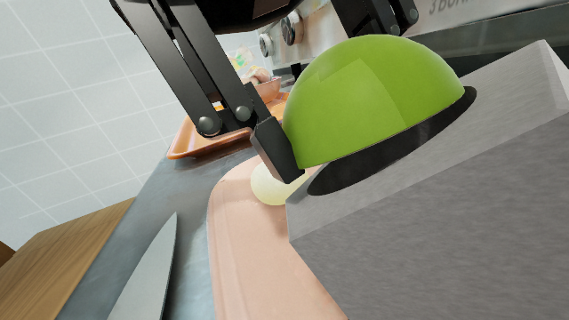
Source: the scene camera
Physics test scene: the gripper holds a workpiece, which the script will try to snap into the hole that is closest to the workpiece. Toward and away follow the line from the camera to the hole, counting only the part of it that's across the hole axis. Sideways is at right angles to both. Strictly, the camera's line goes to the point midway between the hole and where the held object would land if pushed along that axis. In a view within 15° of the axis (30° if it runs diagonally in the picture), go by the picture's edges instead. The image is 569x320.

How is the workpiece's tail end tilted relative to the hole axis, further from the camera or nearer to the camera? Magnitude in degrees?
Nearer, 1 degree

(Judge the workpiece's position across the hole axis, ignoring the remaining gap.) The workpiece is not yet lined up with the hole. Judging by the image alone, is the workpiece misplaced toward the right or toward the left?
Toward the left

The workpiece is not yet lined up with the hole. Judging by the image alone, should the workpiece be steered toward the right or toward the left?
Toward the right

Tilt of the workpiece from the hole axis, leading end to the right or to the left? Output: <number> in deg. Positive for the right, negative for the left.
-11
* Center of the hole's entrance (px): [370, 145]
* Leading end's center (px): [358, 133]
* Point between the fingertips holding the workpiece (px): [345, 131]
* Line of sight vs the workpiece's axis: 82 degrees
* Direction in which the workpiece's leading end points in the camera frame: [0.47, 0.88, 0.08]
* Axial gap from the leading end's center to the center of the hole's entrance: 6 mm
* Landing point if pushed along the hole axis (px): [369, 146]
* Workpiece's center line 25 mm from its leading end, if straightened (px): [315, 77]
